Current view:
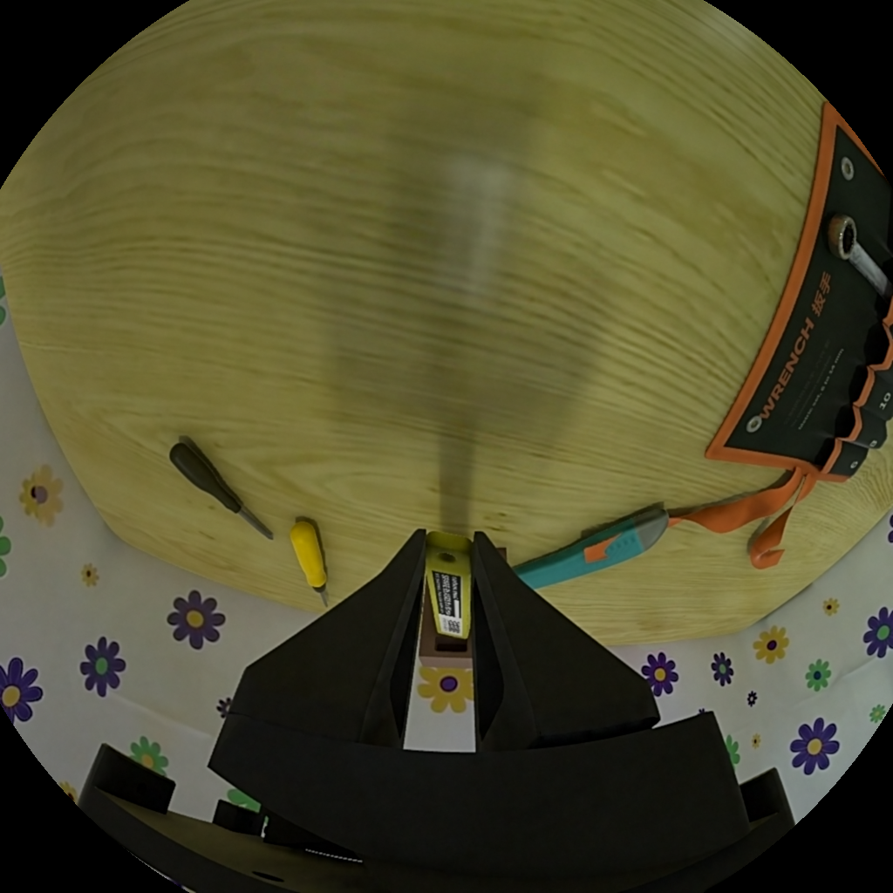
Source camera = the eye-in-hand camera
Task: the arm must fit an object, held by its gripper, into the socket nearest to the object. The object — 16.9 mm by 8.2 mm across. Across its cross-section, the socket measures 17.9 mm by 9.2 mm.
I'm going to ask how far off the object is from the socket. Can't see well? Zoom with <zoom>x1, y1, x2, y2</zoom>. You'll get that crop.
<zoom>410, 570, 520, 680</zoom>
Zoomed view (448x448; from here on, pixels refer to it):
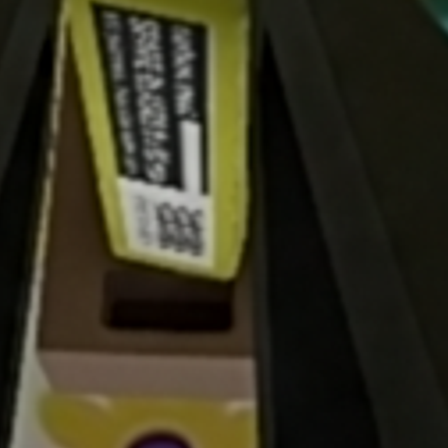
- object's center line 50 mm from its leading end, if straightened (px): (165, 92)
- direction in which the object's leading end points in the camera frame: [0.03, 0.71, 0.71]

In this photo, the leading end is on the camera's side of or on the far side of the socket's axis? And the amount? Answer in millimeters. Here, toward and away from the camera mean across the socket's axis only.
far side, 8 mm

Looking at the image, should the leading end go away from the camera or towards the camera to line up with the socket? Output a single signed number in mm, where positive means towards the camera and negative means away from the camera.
8
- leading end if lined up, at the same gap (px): (167, 295)
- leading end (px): (178, 242)
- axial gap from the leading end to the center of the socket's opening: 3 mm
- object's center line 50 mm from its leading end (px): (171, 120)

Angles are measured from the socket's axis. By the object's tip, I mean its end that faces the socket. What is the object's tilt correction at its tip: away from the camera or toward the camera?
The tip needs 4° toward the camera.
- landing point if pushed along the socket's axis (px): (179, 249)

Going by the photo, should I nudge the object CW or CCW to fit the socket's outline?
Nudge it 11° CCW.
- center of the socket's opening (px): (167, 301)
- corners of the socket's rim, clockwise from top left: (104, 268), (234, 272), (233, 334), (99, 329)
